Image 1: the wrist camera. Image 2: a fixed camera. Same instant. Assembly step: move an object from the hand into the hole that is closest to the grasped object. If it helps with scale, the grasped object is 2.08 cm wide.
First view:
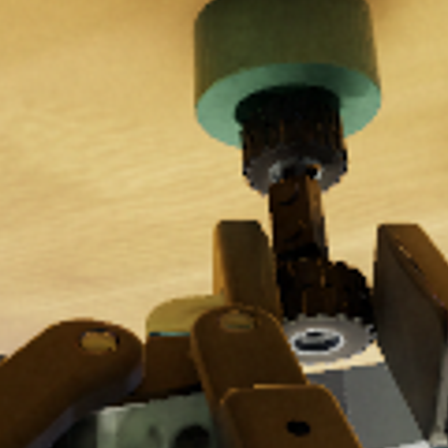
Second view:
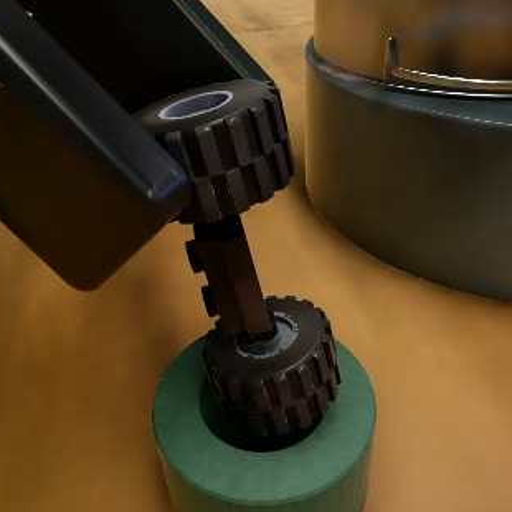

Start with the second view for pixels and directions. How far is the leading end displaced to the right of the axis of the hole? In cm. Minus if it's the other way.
+0.3
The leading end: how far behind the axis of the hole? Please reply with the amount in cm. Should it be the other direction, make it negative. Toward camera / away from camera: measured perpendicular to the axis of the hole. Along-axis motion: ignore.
0.0
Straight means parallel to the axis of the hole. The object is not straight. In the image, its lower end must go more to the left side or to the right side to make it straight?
left
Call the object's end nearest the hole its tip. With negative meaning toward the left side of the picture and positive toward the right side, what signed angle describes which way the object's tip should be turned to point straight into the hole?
-10.1°
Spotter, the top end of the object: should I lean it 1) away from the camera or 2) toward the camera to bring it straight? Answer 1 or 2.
2
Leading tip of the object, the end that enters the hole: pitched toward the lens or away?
Toward the lens
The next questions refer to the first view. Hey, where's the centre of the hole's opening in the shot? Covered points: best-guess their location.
(287, 111)
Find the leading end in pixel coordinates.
(290, 128)
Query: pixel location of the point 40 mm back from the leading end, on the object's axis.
(311, 298)
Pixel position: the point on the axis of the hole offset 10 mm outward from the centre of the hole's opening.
(290, 155)
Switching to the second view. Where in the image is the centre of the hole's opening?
(262, 394)
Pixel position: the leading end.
(279, 385)
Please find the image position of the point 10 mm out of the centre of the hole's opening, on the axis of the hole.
(259, 352)
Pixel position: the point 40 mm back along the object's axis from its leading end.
(214, 168)
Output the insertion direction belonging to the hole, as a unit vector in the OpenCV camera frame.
[0.07, 0.83, 0.55]
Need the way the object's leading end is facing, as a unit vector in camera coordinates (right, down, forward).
[0.24, 0.85, 0.47]
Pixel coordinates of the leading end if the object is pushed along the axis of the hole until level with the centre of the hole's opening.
(280, 395)
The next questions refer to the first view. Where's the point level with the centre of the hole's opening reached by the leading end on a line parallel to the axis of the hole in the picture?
(289, 118)
